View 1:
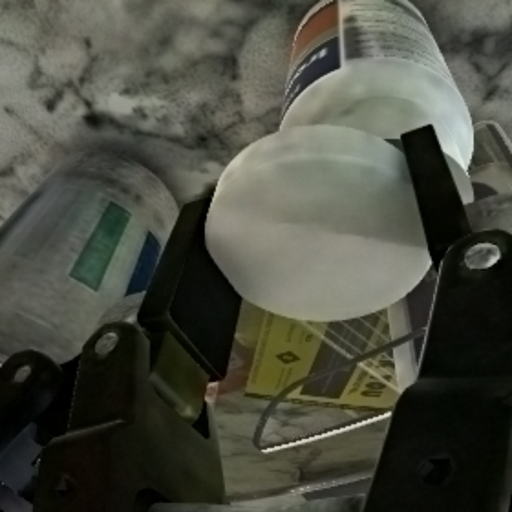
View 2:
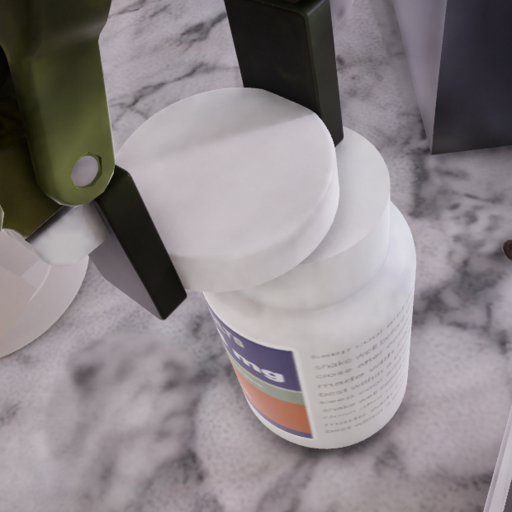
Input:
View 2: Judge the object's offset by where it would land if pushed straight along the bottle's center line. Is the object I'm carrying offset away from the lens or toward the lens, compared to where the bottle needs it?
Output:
It's offset toward the lens.

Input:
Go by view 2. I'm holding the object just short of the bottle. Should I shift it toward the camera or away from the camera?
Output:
I should shift it away from the camera.

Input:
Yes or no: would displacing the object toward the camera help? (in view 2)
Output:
No

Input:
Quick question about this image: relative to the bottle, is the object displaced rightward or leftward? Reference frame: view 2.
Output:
It's displaced leftward.

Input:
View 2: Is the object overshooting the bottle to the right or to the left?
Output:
left
